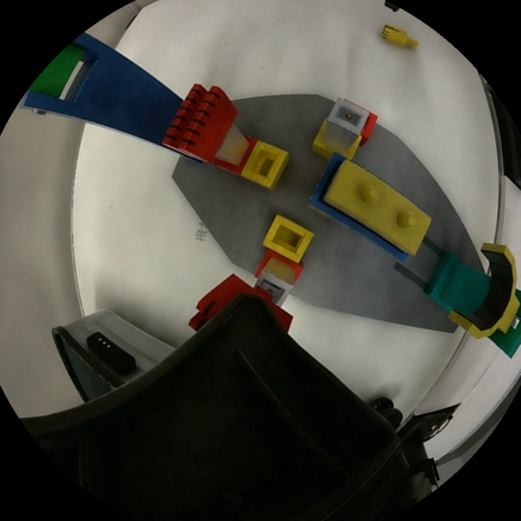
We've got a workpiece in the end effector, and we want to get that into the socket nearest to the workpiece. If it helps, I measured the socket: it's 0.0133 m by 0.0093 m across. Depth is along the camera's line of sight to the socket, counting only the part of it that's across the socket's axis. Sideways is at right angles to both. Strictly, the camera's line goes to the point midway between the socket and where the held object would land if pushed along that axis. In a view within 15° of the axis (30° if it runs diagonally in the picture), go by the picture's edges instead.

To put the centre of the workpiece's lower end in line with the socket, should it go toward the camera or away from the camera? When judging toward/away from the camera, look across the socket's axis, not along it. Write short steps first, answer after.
Leading end at (264, 292), socket at (270, 291)
Gap along the axis ≈ 1.3 mm
Pushed straight in, it lands at (265, 291)
Its miss has a component of 2.2 px away from the camera
Scale that way ≈ 1.42 px/mm
Offset = 2.2 / 1.42 = 1.5 mm
So: toward

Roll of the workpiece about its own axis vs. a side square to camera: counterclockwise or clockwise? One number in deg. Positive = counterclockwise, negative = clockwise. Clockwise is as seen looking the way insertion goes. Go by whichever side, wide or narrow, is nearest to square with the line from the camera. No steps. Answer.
-1

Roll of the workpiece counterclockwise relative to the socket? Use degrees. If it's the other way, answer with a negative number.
-6

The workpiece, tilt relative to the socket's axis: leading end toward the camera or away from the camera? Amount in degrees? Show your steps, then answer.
If it were straight, the workpiece would be seen about 24° from end-on
It's seen about 31° from end-on
Its rear end leans 31 - 24 = 7° away from the camera, so its leading end points toward the camera
So: 7 degrees toward
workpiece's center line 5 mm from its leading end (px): (262, 295)
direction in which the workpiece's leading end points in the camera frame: [0.31, -0.28, 0.91]
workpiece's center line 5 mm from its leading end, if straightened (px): (263, 295)
